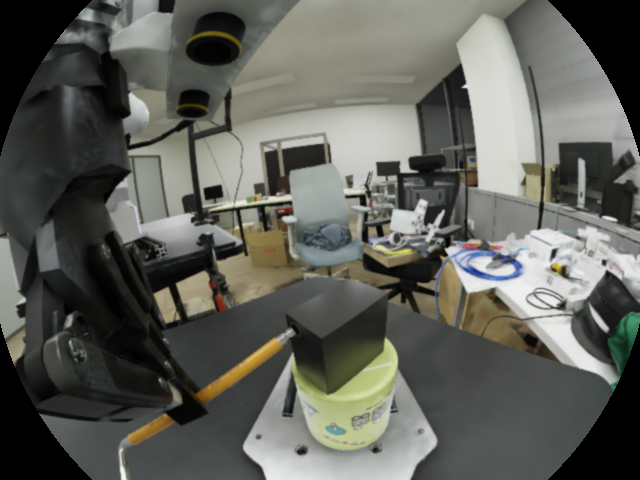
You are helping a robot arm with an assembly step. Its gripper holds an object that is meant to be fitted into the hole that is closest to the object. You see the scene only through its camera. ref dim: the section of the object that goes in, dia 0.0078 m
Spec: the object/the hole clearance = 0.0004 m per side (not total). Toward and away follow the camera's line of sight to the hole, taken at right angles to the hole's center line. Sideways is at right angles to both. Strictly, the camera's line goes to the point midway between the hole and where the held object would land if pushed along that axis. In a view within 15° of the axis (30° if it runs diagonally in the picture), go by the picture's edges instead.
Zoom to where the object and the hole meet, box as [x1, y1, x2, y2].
[240, 290, 340, 390]
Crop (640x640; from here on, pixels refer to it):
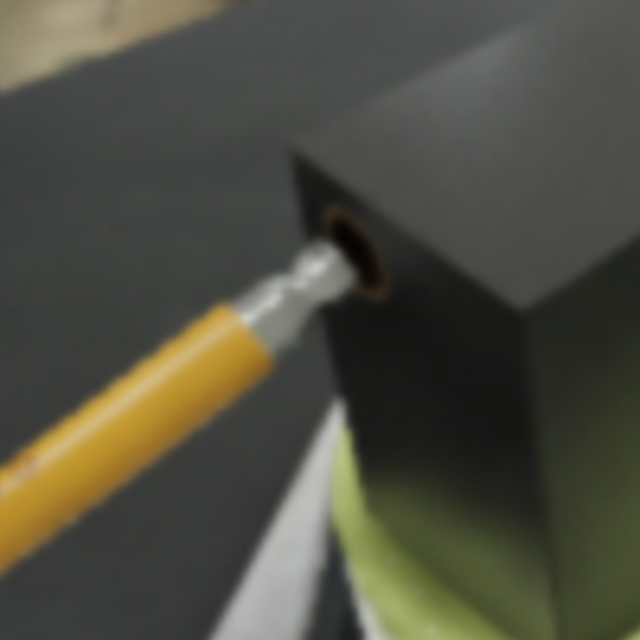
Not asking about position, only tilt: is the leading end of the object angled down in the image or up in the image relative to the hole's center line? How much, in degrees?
10° up
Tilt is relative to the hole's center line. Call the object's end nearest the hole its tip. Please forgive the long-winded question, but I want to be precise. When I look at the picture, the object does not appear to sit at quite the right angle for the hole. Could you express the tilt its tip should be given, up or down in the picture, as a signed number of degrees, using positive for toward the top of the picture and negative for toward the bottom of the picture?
-10°
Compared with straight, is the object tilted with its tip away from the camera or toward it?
It's tilted with its tip toward the camera.
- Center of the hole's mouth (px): (355, 253)
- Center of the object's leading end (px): (343, 260)
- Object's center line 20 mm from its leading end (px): (179, 389)
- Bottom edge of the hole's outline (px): (377, 291)
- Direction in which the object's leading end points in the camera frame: [0.73, -0.52, 0.44]
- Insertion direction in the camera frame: [0.75, -0.25, 0.61]
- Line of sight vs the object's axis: 83°
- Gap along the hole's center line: 2 mm
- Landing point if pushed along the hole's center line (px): (361, 251)
